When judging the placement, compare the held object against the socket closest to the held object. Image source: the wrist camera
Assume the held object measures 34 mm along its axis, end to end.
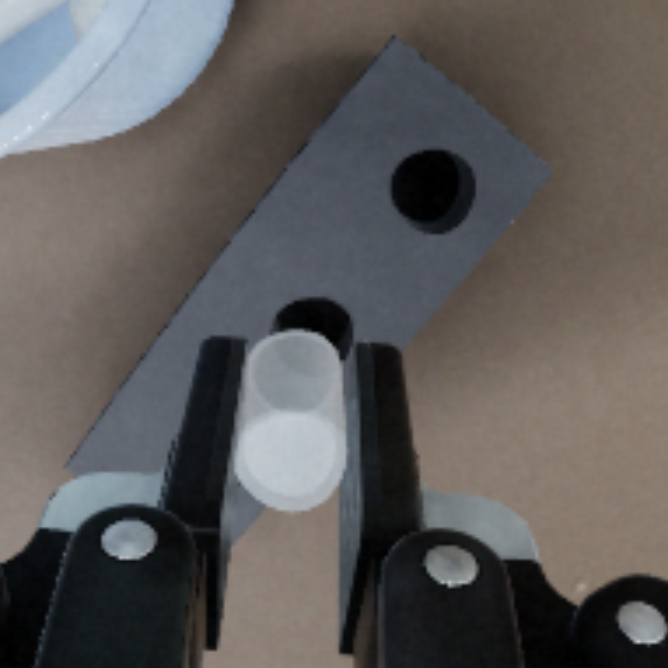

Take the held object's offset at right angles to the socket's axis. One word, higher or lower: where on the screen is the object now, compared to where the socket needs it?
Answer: higher
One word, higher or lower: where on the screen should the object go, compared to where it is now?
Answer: lower
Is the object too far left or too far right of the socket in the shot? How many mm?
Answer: Left, 3 mm
